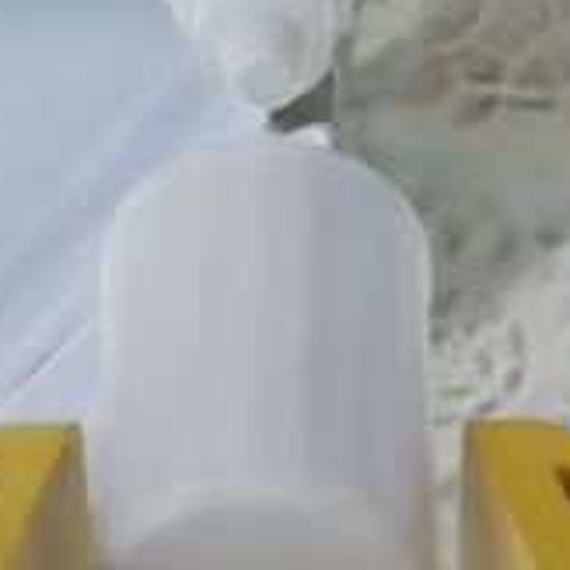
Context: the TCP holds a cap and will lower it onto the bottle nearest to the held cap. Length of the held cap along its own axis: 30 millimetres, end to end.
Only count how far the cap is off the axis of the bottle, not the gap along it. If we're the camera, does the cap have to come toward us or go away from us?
toward us
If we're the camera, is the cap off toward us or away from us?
away from us
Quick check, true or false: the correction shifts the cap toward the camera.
True
